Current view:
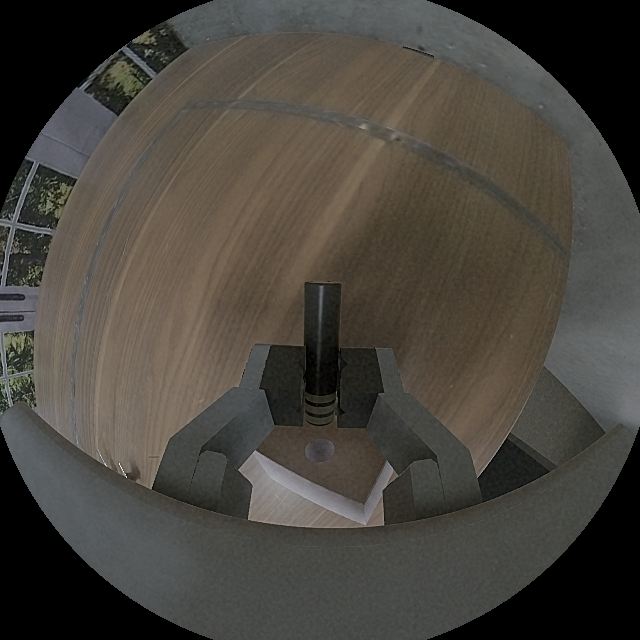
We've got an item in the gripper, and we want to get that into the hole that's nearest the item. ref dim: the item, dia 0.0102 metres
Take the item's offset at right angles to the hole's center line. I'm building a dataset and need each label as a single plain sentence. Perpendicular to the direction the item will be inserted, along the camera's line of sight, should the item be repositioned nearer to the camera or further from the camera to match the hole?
It should be repositioned nearer to the camera.
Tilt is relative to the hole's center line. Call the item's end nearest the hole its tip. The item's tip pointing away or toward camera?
toward
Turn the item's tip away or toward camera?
away
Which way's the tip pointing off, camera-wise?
Toward the camera.
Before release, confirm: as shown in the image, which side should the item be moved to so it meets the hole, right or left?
Left
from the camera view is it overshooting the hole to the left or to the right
to the right
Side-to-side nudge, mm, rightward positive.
-2.9 mm
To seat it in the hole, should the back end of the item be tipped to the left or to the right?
left
